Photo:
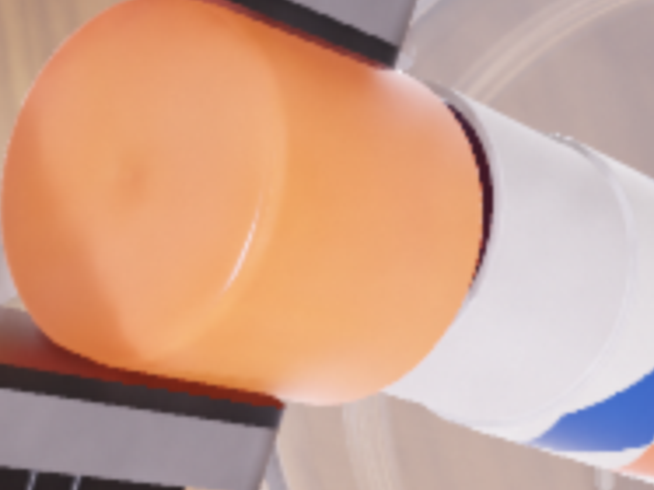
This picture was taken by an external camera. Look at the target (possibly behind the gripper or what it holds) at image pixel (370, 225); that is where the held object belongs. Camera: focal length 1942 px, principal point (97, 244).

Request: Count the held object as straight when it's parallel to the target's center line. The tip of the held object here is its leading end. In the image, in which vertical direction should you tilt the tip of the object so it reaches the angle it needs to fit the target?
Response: Down
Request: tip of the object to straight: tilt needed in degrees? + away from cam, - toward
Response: -5°
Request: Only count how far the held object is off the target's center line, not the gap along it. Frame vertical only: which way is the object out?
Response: Toward the bottom
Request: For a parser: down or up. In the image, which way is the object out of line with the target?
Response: down
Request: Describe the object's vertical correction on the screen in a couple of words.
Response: Move it up
